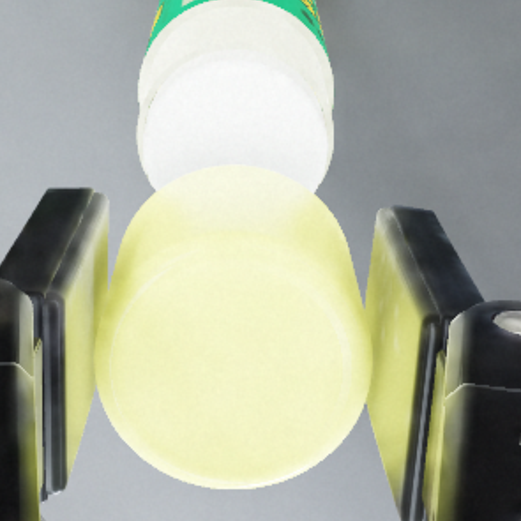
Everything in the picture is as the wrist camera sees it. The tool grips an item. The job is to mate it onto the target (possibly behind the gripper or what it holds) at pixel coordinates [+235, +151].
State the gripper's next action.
Swing the item's tail end 6 degrees away from the viewer, pivoting on its leading end. Shift the item 14.1 mm toward the viewer. Then slide it straight on.
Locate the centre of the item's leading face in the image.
[234, 278]
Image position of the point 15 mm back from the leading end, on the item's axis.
[233, 321]
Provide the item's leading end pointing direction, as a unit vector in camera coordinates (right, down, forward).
[-0.01, -0.33, 0.95]
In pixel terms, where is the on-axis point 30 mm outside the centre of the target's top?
[234, 244]
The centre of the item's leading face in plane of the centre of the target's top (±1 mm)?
no
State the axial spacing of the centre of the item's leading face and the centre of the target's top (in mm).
9.8 mm
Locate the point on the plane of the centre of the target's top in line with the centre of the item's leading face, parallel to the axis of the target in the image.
[234, 247]
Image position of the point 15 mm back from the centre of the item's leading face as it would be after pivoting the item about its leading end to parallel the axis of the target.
[233, 333]
